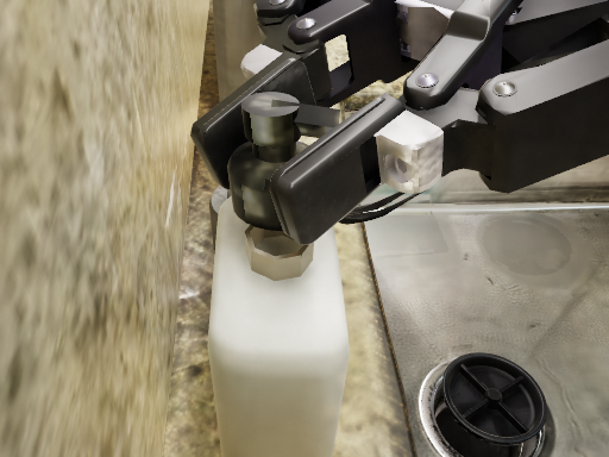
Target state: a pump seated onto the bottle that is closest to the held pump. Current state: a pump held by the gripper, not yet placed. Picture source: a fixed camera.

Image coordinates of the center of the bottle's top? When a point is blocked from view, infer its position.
[279, 234]
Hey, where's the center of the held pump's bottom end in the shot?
[279, 205]
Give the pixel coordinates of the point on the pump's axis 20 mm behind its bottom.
[273, 141]
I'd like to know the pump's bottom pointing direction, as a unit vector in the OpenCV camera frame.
[0.05, 0.78, 0.62]
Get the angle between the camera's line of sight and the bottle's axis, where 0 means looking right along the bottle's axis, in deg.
45
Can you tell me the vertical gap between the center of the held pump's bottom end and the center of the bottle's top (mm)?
10.6
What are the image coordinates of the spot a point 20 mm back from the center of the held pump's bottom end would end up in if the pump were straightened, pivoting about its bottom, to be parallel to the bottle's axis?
[279, 146]
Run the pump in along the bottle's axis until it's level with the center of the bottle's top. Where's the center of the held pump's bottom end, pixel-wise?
[279, 233]
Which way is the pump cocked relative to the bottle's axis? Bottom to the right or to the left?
Right
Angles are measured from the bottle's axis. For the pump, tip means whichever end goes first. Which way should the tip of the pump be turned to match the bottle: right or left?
Left
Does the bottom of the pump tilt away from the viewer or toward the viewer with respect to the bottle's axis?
Toward
